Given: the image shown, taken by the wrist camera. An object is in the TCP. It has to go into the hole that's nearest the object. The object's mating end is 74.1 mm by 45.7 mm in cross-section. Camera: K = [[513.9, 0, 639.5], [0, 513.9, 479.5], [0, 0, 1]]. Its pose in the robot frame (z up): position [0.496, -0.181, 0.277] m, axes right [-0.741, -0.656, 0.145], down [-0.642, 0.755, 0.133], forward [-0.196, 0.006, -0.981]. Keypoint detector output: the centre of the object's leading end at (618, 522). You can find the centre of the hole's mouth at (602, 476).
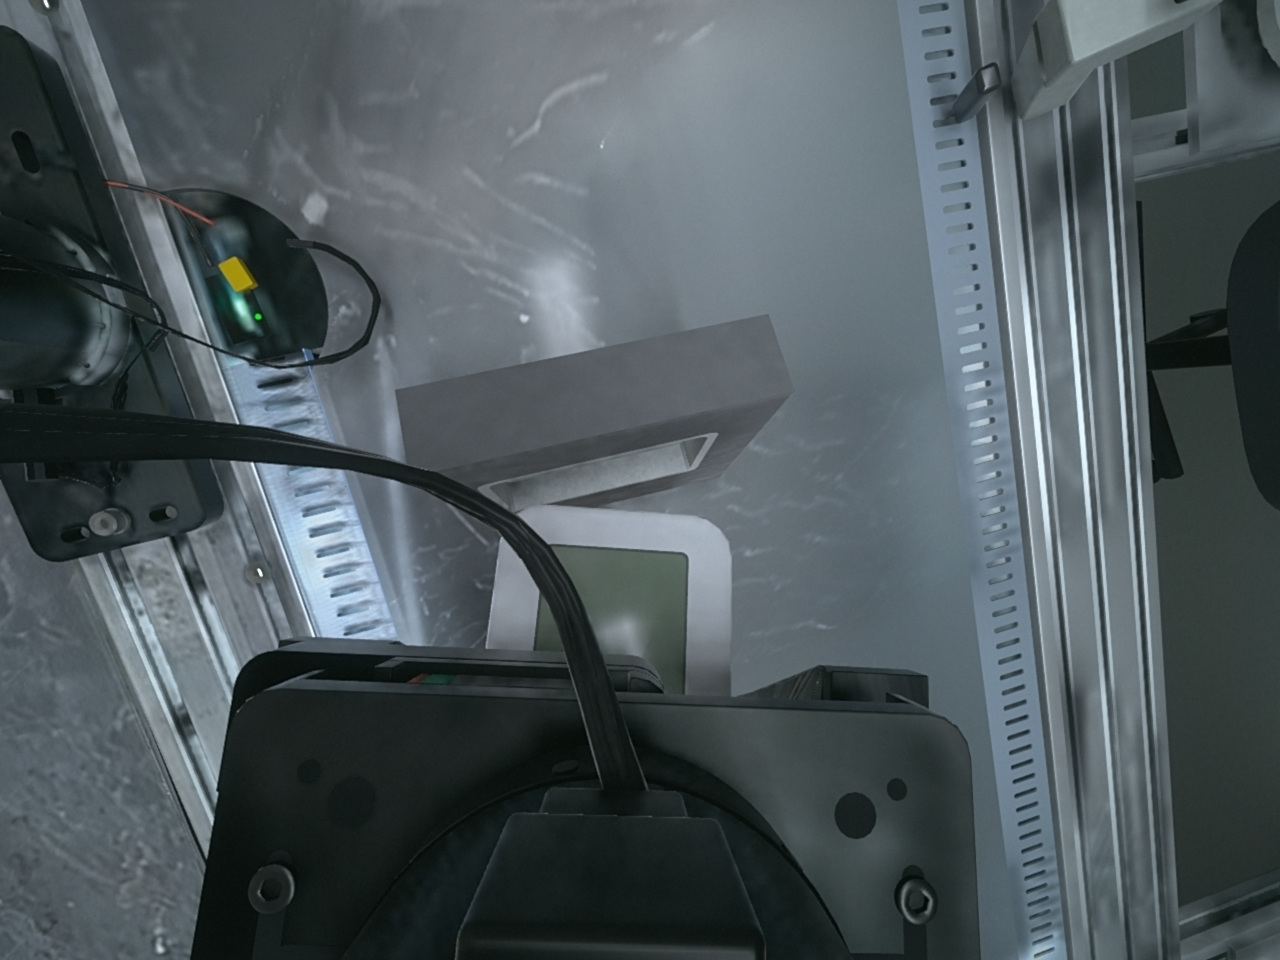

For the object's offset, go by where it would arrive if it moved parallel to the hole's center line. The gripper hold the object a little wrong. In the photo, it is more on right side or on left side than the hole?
Right side
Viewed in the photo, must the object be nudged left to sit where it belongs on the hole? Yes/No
Yes
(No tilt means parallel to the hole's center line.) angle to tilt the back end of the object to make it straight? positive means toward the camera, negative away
-4.0°
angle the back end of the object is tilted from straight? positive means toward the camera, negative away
+4.0°
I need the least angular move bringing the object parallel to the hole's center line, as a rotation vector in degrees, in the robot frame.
[3, -6, 16]
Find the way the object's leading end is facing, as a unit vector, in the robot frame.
[0.52, -0.76, -0.40]
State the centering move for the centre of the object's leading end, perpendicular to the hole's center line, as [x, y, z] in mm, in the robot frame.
[1.1, 1.5, 0.0]
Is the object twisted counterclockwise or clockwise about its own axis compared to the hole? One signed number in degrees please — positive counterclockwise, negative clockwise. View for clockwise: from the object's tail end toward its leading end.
-0.7
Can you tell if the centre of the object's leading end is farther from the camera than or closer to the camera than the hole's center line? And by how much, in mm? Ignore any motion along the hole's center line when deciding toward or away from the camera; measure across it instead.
Farther, 0.1 mm
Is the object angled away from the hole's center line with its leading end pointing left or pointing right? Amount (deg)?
Right, 17.4 degrees
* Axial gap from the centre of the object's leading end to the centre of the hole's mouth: 18.0 mm
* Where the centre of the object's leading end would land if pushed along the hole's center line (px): (606, 475)
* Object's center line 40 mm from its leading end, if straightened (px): (645, 632)
